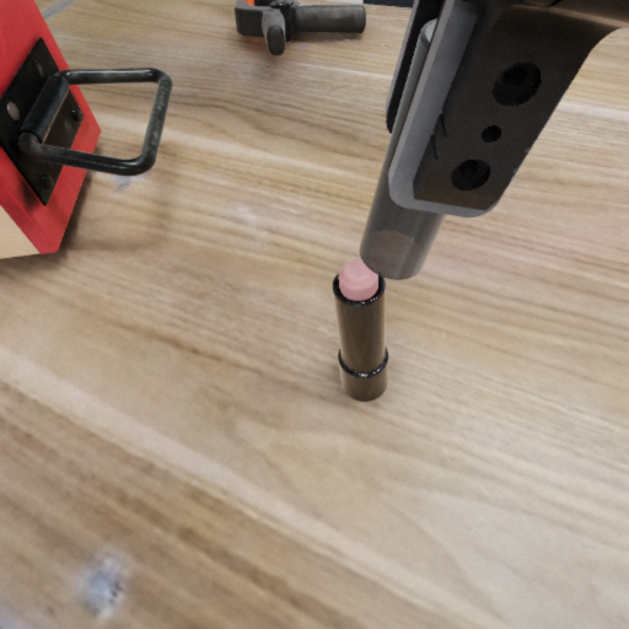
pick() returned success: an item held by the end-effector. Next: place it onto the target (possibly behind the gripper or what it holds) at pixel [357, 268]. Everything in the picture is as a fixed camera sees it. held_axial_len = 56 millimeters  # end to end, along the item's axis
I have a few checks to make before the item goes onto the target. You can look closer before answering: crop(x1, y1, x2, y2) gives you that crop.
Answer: crop(310, 140, 460, 290)
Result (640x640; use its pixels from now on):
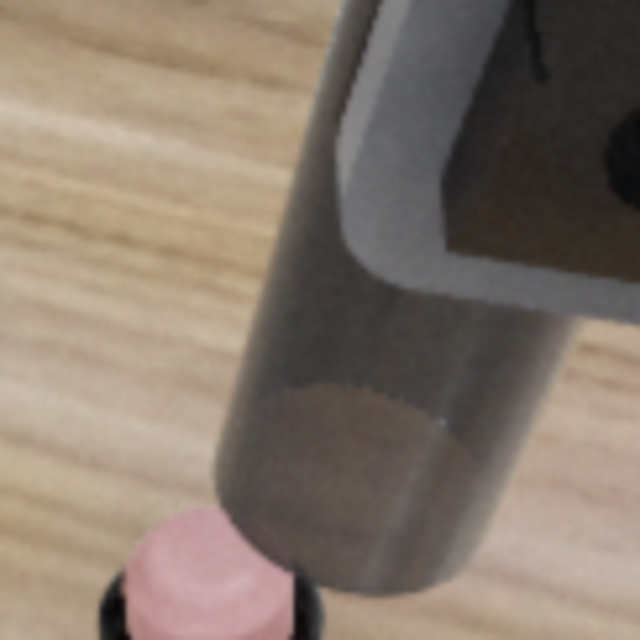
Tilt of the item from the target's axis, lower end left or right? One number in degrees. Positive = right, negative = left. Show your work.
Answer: Lower end at [353, 485]
10 mm back along its center line: [394, 374]
If it were straight, that would be at [356, 371]
The difference has a component of 37.9 px right
At about 16.73 px/mm, that's 37.9 / 16.73 = 2.3 mm
Its rear end leans asin(2.3 / 10) = 13° that way, so its lower end points left
Final answer: -13
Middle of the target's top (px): [206, 549]
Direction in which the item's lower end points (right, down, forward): [-0.11, 0.57, 0.81]
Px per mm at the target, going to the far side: 11.2
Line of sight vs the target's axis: 42°
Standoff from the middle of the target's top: 5.1 mm
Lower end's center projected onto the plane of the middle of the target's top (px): [351, 538]
